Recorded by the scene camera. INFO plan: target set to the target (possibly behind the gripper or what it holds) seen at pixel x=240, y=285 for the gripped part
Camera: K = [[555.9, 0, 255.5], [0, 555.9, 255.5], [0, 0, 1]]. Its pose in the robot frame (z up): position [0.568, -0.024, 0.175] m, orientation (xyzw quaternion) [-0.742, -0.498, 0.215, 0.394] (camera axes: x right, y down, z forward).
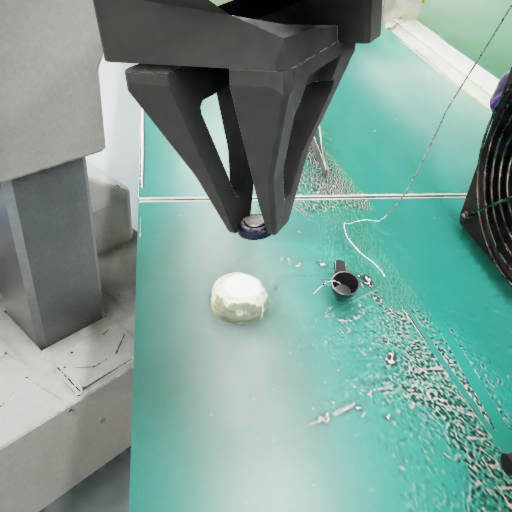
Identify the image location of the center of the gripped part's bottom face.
[256, 229]
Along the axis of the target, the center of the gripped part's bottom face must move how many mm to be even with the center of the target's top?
29.4 mm
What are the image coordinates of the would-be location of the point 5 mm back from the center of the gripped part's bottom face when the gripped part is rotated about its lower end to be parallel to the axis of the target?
[257, 220]
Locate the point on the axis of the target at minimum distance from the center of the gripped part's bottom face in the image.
[244, 232]
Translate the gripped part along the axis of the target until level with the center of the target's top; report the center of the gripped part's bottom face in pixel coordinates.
[251, 283]
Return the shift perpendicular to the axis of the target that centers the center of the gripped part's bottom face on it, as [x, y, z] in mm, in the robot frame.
[0.0, -5.6, 0.0]
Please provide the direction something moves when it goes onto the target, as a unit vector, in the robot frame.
[0.00, 0.00, -1.00]
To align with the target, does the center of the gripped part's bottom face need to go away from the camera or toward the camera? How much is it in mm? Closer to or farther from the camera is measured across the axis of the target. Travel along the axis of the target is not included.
2.5 mm toward
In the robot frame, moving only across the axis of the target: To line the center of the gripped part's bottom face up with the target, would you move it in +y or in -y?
-y
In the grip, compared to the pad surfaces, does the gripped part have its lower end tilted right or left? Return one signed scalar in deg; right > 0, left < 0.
0
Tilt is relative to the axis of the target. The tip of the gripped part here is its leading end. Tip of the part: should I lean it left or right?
Left.
